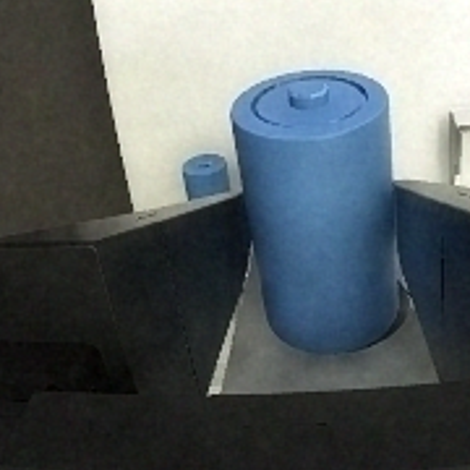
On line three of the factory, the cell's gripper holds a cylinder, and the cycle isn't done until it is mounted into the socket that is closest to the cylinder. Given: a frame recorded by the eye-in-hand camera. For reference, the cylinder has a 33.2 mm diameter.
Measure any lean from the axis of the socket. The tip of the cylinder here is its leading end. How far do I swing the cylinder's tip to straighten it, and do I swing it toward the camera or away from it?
4°, toward the camera

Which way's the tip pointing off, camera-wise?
Away from the camera.

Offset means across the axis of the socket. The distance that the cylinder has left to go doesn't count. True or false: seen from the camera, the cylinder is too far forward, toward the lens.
True

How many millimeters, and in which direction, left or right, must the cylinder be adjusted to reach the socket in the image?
1.7 mm, right

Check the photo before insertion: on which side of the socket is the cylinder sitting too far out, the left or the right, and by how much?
The left, 1.7 mm
